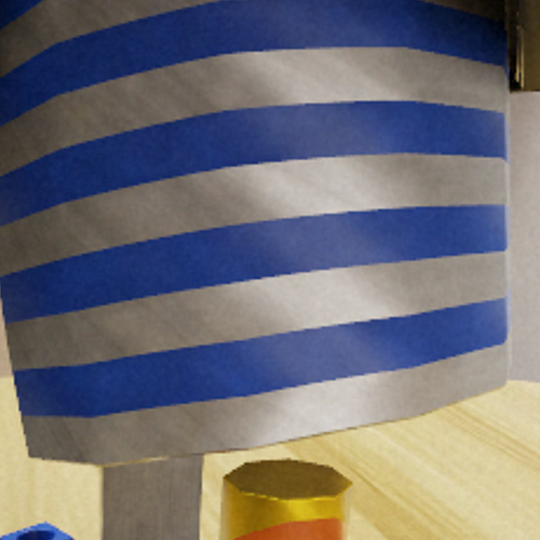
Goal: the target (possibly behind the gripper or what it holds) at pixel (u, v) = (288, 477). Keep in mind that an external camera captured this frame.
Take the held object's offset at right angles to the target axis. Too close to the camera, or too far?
Too far.
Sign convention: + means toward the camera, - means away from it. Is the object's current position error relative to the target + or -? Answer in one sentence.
The error is -.
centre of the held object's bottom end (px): (268, 390)
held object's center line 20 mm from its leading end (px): (251, 185)
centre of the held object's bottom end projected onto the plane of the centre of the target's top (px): (261, 455)
